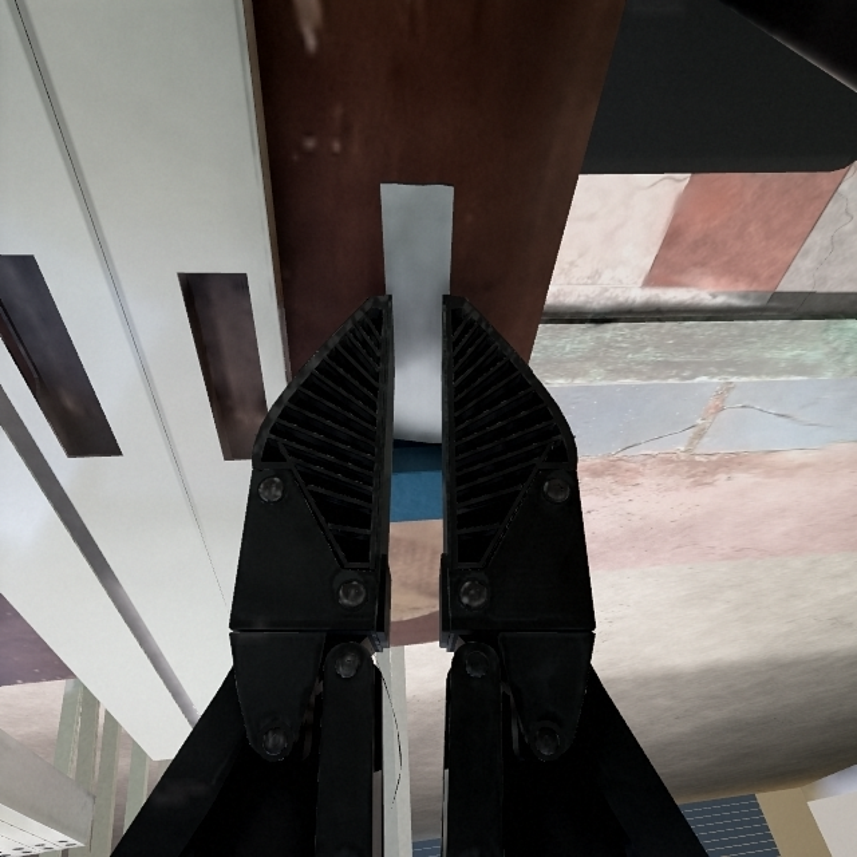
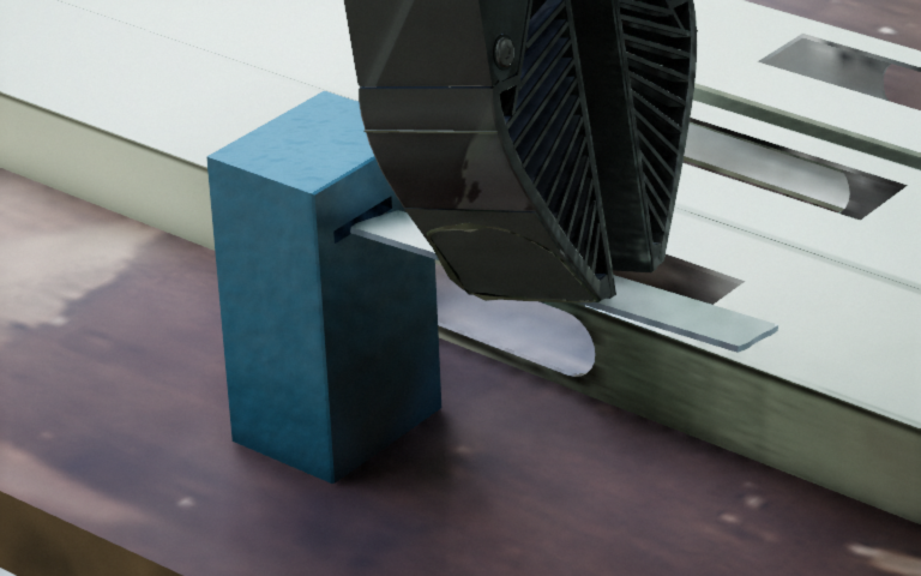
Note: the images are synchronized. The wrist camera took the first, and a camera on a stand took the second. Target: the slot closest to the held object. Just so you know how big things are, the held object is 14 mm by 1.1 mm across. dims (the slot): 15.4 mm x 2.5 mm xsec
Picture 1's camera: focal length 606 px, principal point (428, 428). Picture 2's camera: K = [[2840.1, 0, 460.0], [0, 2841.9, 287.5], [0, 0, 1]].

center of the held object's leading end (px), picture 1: (418, 440)
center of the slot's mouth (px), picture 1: (417, 443)
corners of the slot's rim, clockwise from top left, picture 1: (390, 441), (443, 439), (444, 445), (391, 448)
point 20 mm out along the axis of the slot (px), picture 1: (422, 394)
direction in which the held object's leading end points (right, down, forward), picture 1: [-0.01, 0.66, 0.75]
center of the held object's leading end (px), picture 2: (372, 220)
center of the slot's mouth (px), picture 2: (363, 219)
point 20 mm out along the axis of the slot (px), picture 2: (454, 252)
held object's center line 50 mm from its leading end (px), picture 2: (621, 296)
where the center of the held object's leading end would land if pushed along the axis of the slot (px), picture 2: (363, 217)
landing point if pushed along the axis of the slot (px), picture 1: (417, 444)
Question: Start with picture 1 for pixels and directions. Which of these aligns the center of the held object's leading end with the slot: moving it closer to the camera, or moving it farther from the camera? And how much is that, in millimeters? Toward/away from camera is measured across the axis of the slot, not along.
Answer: farther, 0.4 mm
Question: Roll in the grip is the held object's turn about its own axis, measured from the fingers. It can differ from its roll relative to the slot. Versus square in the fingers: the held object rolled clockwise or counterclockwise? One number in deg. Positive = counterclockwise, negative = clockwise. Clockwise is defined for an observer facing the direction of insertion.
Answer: -6
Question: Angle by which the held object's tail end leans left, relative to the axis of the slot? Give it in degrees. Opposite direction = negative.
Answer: 4
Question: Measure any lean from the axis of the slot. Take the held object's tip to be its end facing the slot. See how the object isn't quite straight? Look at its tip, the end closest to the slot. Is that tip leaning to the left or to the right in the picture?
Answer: Right
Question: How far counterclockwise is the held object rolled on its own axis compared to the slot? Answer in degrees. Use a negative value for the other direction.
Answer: -13
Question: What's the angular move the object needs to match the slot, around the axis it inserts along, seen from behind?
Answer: 13 degrees counterclockwise
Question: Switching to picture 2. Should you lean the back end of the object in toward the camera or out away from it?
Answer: toward
